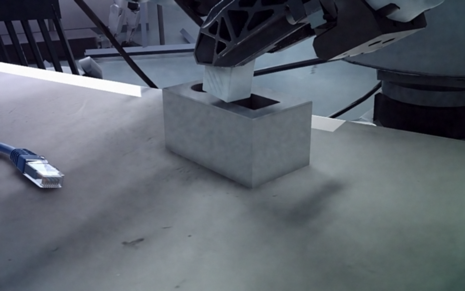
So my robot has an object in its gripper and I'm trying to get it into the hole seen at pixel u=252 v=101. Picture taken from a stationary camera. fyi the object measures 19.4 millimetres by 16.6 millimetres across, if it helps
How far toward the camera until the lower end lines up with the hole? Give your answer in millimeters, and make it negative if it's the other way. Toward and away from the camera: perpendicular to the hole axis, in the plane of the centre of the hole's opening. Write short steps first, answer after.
Lower end at (226, 93), hole at (252, 101)
Gap along the axis ≈ 4.2 mm
Pushed straight in, it lands at (226, 101)
Its miss has a component of 0.4 px toward the camera
Scale that way ≈ 0.58 px/mm
Offset = 0.4 / 0.58 = 0.7 mm
Final answer: -0.7
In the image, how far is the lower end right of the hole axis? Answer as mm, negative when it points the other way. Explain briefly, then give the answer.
Lower end at (226, 93), hole at (252, 101)
Gap along the axis ≈ 4.2 mm
Pushed straight in, it lands at (226, 101)
Its miss has a component of 26.5 px left
Scale that way ≈ 1.94 px/mm
Offset = 26.5 / 1.94 = 13.7 mm
Final answer: -13.7
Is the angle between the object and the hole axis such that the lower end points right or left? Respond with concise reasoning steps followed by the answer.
Lower end at (226, 93)
10 mm back along its center line: (228, 75)
If it were straight, that would be at (225, 74)
The difference has a component of 2.5 px right
At about 1.98 px/mm, that's 2.5 / 1.98 = 1.3 mm
Its rear end leans asin(1.3 / 10) = 7° that way, so its lower end points left
Final answer: left
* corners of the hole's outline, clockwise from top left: (224, 100), (251, 93), (281, 102), (254, 110)
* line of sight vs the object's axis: 69°
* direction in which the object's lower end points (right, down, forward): [-0.12, 0.89, 0.44]
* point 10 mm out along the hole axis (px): (252, 82)
